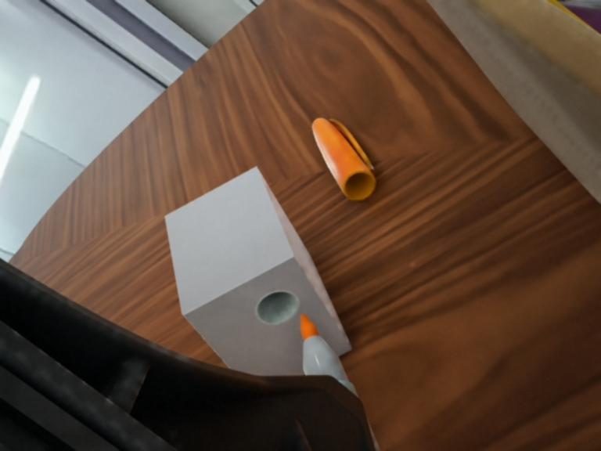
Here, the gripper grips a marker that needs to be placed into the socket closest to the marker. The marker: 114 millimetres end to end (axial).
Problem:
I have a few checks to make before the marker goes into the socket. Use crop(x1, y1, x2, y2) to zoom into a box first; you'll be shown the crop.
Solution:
crop(220, 250, 370, 400)
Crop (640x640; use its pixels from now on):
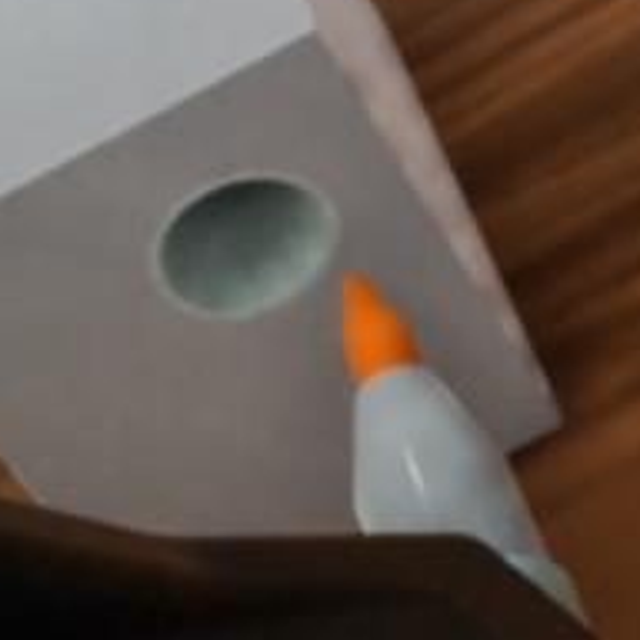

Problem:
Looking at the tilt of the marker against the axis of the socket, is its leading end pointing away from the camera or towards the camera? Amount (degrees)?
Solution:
12 degrees towards

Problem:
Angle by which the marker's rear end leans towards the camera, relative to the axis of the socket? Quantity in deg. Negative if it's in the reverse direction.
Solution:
-12

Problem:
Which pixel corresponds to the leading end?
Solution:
(351, 272)

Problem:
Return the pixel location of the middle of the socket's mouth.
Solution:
(245, 246)

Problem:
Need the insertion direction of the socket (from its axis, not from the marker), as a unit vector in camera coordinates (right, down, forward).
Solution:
[-0.26, -0.57, 0.78]

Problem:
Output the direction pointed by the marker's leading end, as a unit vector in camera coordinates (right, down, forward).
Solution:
[-0.30, -0.72, 0.62]

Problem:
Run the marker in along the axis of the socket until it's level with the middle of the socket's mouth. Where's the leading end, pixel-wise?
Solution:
(331, 222)
